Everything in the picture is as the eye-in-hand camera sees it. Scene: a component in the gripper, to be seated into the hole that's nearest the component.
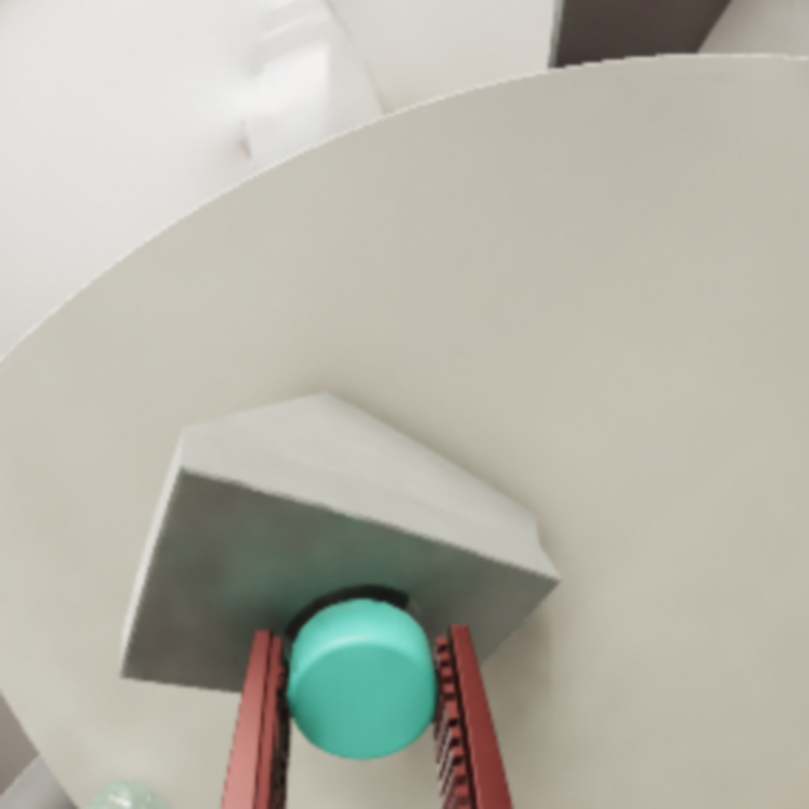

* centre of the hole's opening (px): (353, 636)
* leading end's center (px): (361, 664)
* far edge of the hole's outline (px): (364, 674)
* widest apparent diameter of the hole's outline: 142 px
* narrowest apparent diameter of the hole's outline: 88 px
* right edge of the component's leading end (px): (429, 647)
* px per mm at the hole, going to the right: 4.0
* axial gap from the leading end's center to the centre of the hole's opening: 9.1 mm
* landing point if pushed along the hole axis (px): (352, 635)
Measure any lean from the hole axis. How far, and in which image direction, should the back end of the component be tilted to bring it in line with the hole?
6.6° to the right
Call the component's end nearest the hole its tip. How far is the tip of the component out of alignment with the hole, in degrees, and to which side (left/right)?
6.6 degrees, right
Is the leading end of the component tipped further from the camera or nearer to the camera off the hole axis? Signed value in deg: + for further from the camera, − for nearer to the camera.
25.2
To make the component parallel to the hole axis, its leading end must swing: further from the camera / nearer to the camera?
nearer
